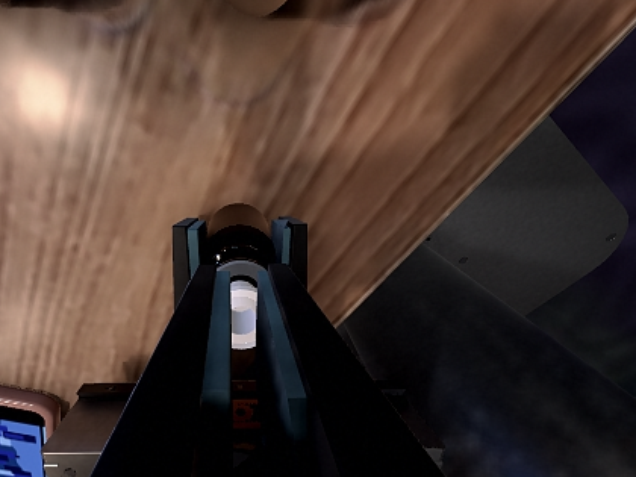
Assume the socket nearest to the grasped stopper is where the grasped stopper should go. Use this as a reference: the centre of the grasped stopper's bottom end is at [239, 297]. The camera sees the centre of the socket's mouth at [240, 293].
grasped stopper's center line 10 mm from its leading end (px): [240, 316]
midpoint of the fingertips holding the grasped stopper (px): [242, 325]
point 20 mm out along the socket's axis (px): [242, 339]
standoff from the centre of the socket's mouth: 0.0023 m
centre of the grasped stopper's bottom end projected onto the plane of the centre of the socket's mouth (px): [239, 292]
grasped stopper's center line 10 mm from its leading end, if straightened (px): [240, 318]
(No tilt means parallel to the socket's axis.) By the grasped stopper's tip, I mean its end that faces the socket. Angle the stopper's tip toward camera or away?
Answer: toward
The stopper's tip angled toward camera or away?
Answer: away
